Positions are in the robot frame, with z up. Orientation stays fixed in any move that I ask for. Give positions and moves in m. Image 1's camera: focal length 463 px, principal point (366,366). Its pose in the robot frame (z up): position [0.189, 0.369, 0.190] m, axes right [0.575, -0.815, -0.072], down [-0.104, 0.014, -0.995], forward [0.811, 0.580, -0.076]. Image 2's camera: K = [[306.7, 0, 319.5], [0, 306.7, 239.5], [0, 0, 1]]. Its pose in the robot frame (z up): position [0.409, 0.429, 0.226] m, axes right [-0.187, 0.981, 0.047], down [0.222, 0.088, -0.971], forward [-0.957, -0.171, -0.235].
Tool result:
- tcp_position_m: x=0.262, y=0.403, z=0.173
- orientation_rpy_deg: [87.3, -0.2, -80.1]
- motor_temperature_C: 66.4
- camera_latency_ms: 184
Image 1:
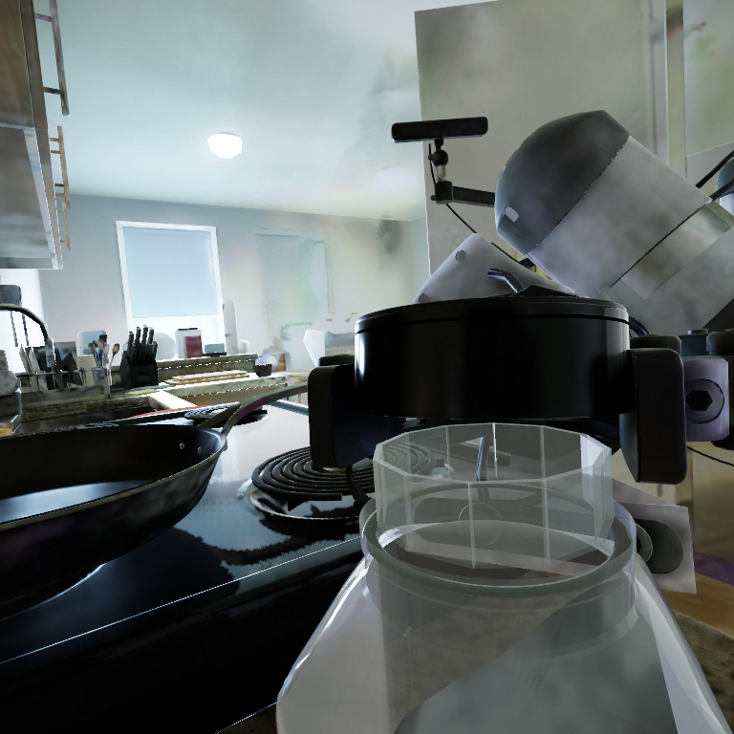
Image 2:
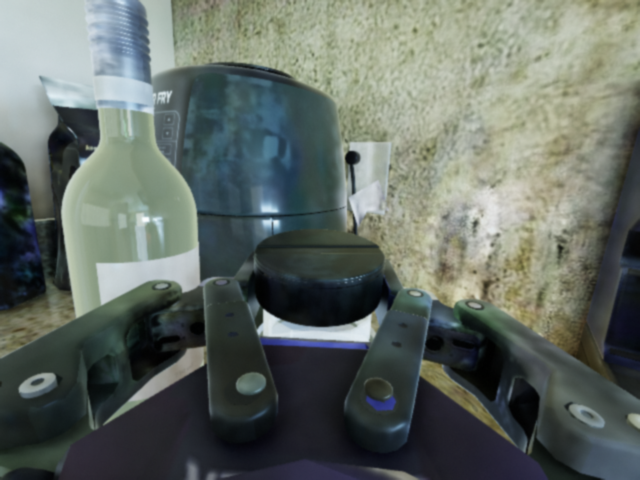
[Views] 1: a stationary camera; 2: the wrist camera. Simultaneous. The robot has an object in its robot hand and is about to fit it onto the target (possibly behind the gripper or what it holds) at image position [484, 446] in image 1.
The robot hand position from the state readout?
x=0.262, y=0.403, z=0.173

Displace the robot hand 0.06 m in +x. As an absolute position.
x=0.322, y=0.403, z=0.173

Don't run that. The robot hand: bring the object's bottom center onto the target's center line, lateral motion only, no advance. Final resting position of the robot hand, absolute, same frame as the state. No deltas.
x=0.262, y=0.403, z=0.173
